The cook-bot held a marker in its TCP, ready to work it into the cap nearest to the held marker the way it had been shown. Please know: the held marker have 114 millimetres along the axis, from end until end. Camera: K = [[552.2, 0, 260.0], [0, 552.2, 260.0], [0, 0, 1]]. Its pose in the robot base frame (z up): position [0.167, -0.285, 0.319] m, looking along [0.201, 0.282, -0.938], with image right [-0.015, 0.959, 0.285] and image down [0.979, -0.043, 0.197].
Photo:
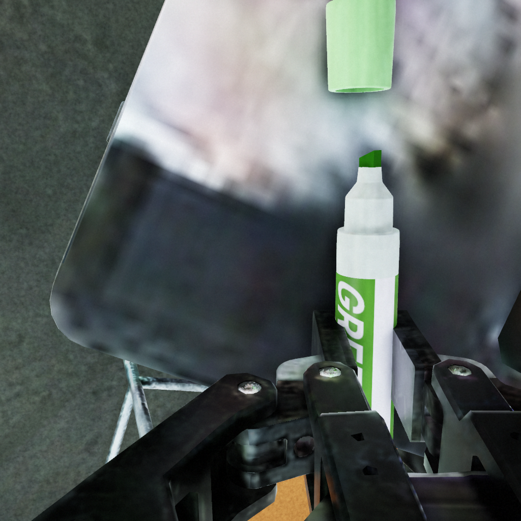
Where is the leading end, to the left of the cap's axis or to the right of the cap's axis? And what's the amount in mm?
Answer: 4 mm right
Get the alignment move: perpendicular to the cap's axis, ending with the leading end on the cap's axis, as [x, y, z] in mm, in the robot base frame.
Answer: [0.0, 0.8, -9.6]
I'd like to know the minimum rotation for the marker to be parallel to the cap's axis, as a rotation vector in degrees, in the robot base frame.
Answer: [0, 0, 0]
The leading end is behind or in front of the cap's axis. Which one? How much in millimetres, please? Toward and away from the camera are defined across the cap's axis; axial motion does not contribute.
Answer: Unclear from this view: somewhere between 14 mm in front and 0 mm. I'd look again from closer, or from another side.
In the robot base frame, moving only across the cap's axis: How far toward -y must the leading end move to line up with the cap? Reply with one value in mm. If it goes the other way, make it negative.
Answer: -1
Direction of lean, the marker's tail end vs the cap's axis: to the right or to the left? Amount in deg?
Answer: 1 degree left
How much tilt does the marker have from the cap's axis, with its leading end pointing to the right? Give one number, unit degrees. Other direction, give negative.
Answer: 1
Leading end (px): (372,150)
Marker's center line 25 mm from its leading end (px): (369,242)
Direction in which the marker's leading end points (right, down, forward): [-0.02, -0.98, -0.22]
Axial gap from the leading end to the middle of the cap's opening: 16 mm
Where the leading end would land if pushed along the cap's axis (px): (373,86)
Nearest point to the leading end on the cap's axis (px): (358,149)
